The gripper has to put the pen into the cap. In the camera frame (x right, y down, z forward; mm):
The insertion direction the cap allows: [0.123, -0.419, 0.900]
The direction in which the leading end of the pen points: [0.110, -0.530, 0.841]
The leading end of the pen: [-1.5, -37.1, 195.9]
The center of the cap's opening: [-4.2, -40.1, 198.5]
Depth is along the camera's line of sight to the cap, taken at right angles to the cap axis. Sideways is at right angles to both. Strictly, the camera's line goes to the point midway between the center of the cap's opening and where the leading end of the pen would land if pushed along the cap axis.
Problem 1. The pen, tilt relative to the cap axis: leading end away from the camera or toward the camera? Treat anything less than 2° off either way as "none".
Toward
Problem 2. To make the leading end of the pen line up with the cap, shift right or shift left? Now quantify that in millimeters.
3.5 mm left
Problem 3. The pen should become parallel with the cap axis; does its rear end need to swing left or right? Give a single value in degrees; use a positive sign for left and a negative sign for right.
4
